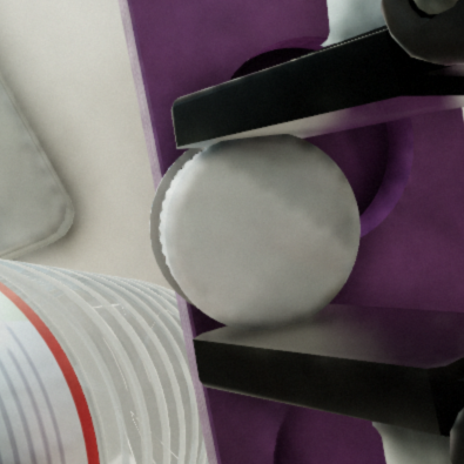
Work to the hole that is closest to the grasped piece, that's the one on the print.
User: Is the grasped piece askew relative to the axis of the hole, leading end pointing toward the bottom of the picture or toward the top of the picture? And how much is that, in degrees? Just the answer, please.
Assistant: down, 1 deg
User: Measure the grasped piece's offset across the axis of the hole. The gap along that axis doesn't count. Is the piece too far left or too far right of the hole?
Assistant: left
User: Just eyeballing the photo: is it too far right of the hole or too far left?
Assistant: It's too far left.
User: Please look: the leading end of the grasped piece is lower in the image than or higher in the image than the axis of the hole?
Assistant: lower
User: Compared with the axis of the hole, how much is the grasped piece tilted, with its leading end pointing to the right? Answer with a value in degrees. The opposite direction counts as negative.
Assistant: 1
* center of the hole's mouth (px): x=316, y=142
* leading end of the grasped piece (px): x=243, y=223
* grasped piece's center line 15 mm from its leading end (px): x=265, y=230
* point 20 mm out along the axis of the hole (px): x=365, y=136
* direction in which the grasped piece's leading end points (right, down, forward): [-0.27, 0.04, 0.96]
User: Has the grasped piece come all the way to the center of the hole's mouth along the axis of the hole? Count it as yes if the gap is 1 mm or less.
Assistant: yes
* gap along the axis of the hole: 1 mm
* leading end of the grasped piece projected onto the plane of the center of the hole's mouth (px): x=242, y=223
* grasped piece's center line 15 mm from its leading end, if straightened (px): x=267, y=233
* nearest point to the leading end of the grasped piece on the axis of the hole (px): x=317, y=142
